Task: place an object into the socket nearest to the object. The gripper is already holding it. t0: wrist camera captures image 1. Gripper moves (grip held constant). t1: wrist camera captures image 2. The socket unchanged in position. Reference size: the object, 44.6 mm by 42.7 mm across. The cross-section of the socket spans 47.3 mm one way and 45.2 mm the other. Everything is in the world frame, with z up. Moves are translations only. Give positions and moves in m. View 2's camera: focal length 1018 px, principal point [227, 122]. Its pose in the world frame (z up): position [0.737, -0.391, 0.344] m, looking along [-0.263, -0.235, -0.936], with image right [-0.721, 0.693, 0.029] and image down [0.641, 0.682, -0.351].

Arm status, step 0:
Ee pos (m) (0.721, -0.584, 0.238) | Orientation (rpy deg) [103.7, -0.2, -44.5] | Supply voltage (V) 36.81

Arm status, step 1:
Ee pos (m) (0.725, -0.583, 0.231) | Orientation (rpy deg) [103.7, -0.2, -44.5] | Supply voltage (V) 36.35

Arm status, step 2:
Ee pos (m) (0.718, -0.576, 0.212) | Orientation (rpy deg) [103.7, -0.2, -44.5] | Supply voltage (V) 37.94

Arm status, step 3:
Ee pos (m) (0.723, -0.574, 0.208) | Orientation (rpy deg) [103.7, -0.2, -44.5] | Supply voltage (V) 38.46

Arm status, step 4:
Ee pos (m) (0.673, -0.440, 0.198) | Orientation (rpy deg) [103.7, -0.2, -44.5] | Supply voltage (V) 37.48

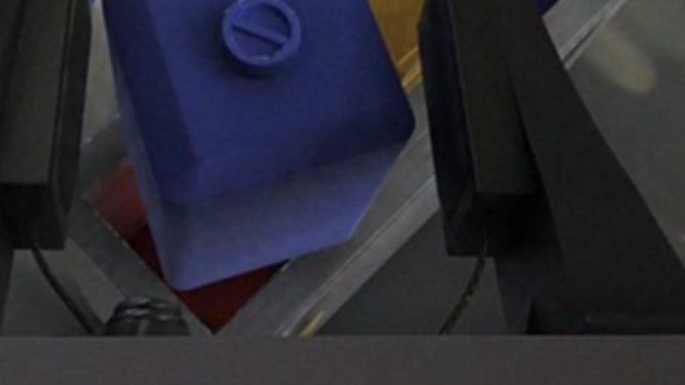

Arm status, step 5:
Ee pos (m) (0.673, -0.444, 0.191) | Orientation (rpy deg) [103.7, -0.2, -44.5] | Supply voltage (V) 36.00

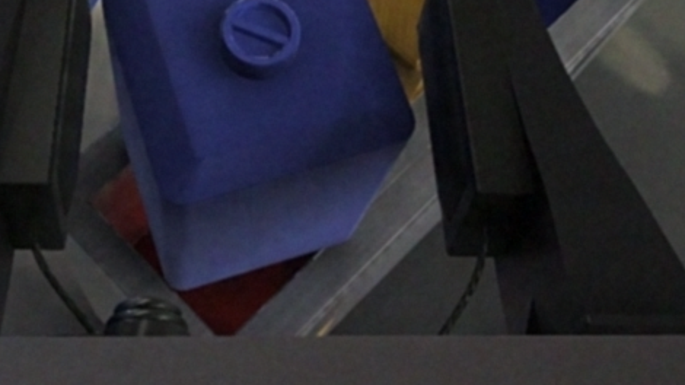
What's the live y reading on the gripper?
-0.444

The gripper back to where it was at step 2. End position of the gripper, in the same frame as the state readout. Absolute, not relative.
(0.718, -0.576, 0.212)

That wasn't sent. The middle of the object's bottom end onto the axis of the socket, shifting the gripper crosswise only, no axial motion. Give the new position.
(0.677, -0.442, 0.191)
